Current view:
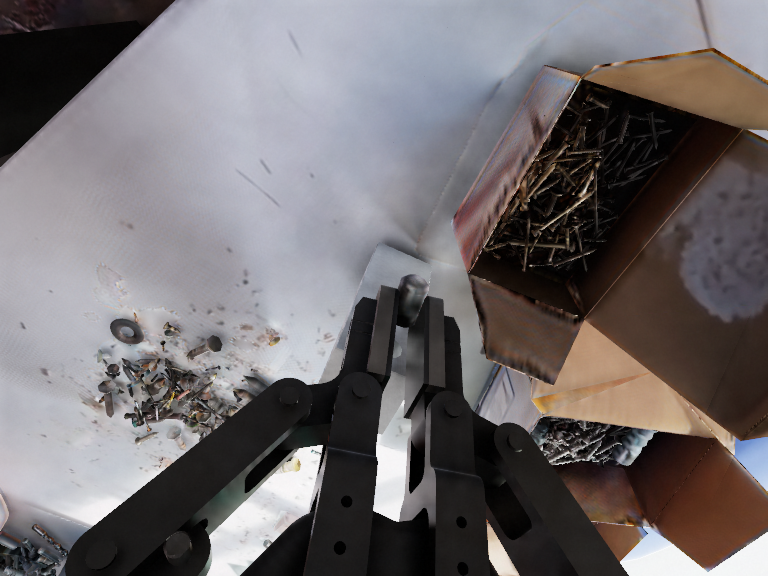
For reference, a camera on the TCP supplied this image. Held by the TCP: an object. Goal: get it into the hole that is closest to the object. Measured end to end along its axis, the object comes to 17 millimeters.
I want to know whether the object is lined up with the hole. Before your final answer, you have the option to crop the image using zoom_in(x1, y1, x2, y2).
zoom_in(330, 230, 490, 390)
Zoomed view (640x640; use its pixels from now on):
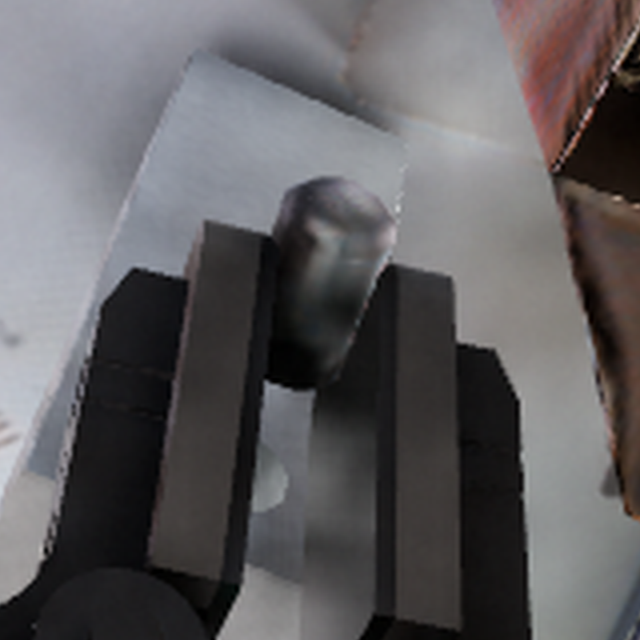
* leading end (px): [290, 350]
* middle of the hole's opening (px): [227, 464]
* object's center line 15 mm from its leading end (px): [337, 222]
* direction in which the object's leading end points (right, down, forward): [-0.24, 0.76, 0.60]
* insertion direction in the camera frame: [-0.37, 0.77, 0.52]
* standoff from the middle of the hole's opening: 16.8 mm
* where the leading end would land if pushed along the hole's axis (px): [220, 481]
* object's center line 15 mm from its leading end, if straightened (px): [359, 221]
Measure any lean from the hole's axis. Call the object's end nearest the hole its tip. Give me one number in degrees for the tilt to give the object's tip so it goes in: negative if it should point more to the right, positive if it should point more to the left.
+6°
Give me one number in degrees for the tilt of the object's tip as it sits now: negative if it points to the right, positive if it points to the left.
-6°
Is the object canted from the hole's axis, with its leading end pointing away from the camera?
yes
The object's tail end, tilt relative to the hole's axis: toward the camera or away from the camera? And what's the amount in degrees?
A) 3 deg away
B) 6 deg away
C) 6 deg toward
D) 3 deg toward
C
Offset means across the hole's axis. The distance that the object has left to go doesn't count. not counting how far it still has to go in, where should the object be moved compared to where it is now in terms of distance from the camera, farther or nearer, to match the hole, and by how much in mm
farther, 2.8 mm
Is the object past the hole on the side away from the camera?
No
